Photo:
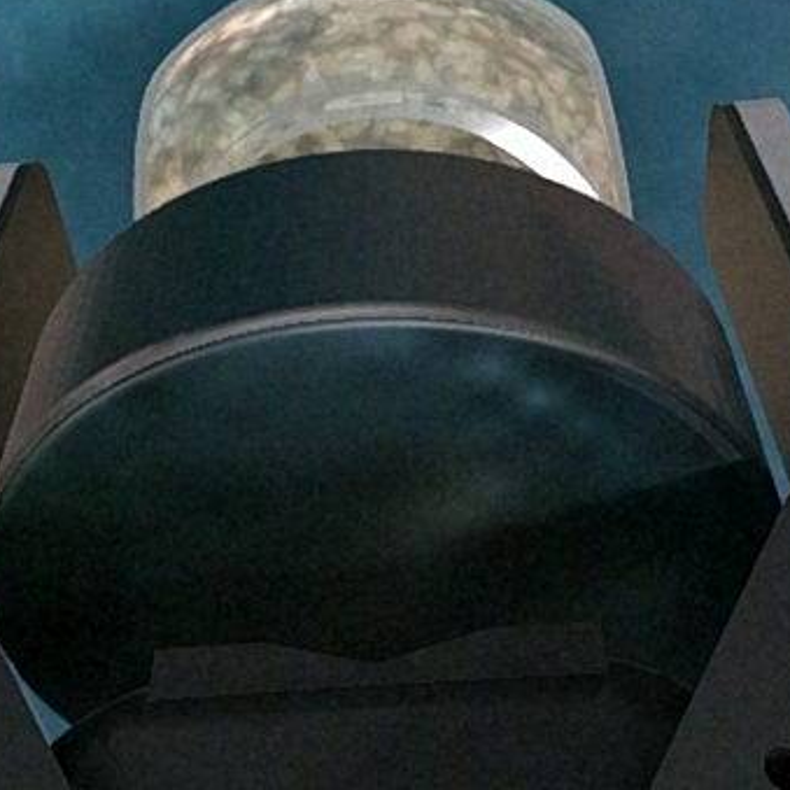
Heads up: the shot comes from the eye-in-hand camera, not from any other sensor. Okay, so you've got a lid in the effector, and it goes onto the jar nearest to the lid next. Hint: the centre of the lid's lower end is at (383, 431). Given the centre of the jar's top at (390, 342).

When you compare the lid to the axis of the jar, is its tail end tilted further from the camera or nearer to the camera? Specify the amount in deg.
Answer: 27 degrees further
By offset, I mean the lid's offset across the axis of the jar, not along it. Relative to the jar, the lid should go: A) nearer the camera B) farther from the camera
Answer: B
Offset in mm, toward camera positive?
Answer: 0.6 mm
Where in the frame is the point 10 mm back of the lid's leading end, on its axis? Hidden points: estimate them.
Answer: (383, 518)
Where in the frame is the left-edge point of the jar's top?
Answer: (136, 336)
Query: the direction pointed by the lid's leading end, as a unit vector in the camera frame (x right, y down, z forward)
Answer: [0.00, -0.55, 0.84]
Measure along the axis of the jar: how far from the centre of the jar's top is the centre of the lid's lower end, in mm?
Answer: 31.3 mm
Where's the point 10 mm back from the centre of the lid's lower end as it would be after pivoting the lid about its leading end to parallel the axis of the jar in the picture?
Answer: (382, 472)
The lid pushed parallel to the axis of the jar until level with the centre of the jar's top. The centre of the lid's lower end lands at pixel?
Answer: (386, 337)
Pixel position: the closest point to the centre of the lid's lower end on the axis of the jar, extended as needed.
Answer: (389, 437)
